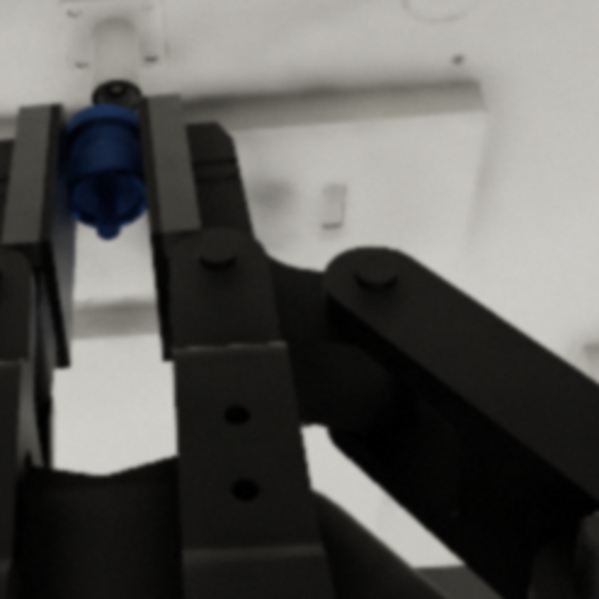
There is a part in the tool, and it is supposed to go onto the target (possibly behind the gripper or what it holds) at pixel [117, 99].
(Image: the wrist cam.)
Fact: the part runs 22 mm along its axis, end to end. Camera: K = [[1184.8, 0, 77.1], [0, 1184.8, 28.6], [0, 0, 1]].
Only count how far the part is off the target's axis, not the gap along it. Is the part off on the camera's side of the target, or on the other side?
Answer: the other side

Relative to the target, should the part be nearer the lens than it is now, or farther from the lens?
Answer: Nearer

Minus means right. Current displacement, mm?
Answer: 2.2 mm

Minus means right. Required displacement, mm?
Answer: -2.2 mm

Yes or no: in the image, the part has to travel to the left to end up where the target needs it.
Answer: No

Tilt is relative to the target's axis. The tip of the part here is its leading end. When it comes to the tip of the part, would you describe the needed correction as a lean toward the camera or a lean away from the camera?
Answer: Toward
